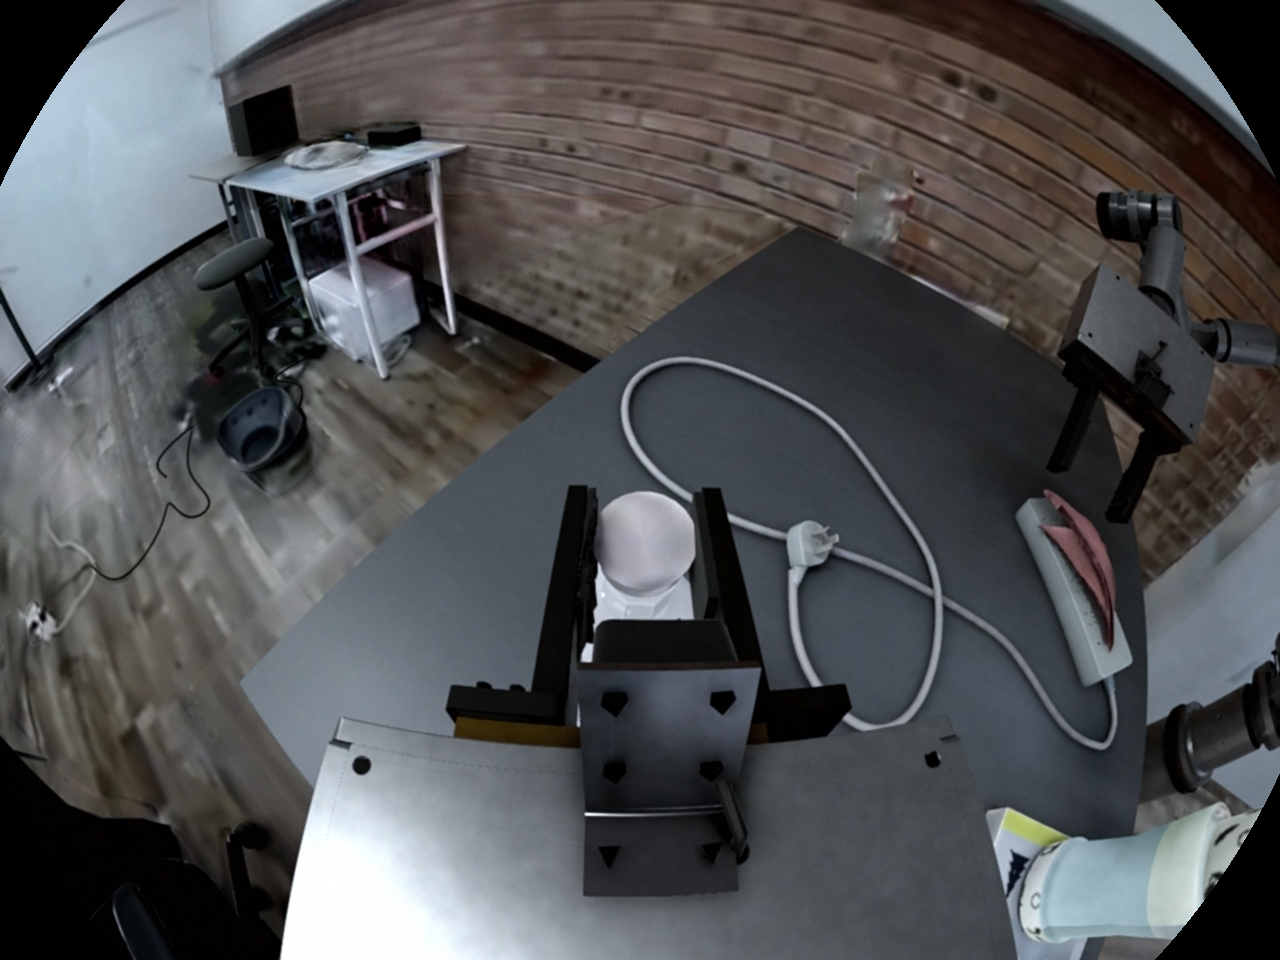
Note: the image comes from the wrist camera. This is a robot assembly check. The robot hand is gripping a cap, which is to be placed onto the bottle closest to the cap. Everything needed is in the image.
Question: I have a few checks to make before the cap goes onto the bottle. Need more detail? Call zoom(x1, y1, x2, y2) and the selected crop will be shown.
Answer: zoom(540, 510, 710, 680)
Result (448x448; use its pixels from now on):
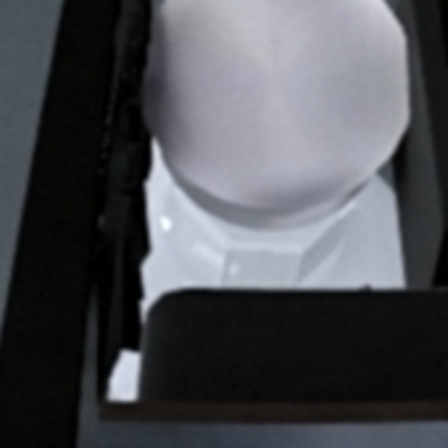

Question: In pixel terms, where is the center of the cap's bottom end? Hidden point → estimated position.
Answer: (270, 119)

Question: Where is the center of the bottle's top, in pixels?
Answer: (263, 169)

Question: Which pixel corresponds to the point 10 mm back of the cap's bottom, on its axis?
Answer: (273, 93)

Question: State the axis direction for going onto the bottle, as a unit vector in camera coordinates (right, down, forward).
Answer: [-0.09, 0.63, 0.77]

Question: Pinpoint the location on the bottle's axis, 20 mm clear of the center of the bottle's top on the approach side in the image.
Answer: (279, 94)

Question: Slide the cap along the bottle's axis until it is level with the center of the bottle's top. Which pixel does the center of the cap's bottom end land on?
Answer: (267, 136)

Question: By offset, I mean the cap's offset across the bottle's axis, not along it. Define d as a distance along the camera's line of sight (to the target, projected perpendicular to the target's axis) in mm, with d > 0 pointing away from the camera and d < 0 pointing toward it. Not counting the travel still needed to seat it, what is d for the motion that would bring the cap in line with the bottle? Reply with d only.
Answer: -5.2

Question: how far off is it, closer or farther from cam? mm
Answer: farther, 5.2 mm

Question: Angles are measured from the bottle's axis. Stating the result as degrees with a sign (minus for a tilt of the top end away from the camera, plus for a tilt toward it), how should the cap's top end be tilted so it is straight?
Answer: -11.3°
